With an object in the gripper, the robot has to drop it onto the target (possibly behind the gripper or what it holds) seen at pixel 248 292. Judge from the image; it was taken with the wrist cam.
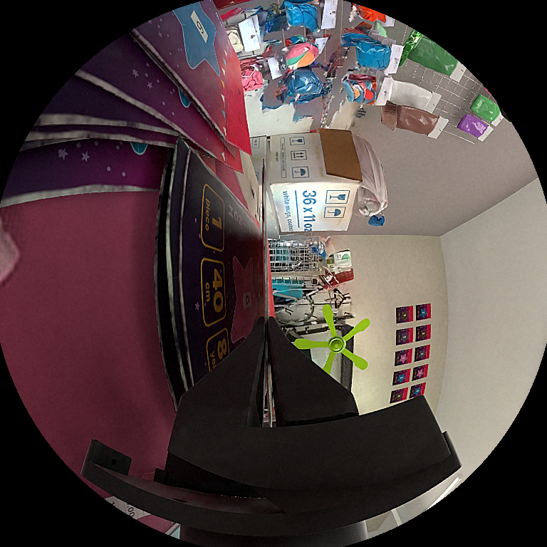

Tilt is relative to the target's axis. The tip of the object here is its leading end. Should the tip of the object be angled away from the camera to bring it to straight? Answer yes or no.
yes

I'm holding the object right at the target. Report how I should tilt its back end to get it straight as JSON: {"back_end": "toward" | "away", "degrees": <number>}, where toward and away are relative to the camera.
{"back_end": "toward", "degrees": 8}

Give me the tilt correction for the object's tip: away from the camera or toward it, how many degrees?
Away from the camera, 8°
